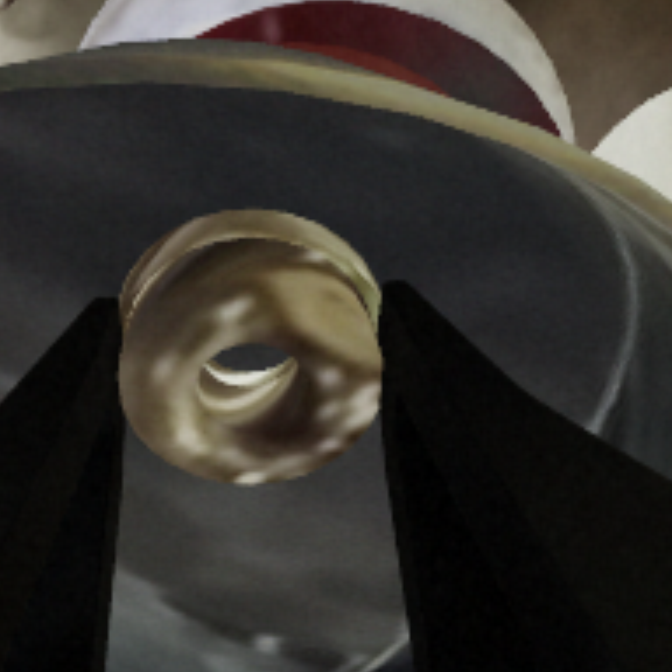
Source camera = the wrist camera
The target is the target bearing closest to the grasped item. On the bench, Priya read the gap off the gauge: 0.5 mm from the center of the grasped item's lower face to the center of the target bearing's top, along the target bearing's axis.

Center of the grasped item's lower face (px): (249, 346)
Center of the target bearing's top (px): (251, 366)
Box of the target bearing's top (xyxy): [108, 239, 393, 472]
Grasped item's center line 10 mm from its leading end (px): (251, 388)
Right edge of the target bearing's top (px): (395, 359)
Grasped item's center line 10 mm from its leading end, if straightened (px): (250, 387)
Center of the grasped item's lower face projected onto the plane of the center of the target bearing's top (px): (249, 344)
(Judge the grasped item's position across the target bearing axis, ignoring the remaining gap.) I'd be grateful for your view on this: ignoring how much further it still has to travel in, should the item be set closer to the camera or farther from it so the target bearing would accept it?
farther
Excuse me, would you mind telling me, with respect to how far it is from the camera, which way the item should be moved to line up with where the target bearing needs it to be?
Farther from the camera
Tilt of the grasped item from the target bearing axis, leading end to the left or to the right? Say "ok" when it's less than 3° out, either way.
ok
